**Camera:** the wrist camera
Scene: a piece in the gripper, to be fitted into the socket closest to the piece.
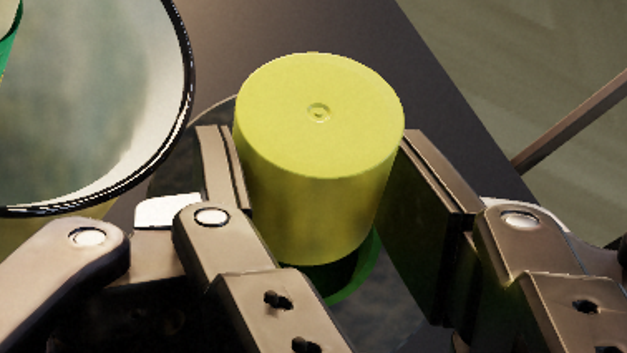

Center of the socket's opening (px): (294, 225)
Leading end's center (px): (298, 202)
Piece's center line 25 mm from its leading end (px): (315, 126)
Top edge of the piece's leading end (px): (290, 145)
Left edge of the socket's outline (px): (216, 227)
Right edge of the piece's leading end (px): (373, 202)
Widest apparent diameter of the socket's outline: 159 px
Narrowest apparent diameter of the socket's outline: 149 px
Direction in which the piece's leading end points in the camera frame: [0.06, 0.58, 0.81]

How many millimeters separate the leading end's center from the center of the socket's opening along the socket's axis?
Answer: Hard to tell from nearly end-on: about 5 to 26 mm. A look from the side would help.
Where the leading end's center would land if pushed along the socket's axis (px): (293, 215)

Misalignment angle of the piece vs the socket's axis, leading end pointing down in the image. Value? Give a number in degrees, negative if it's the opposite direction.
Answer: 20

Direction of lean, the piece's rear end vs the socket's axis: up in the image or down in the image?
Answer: Up

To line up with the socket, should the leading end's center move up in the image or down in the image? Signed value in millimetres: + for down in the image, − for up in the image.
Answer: 2

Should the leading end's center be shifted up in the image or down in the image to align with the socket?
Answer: Down

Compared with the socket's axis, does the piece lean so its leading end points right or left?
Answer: Left

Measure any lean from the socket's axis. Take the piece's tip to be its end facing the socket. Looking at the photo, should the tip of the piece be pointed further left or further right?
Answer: It should be pointed further right.
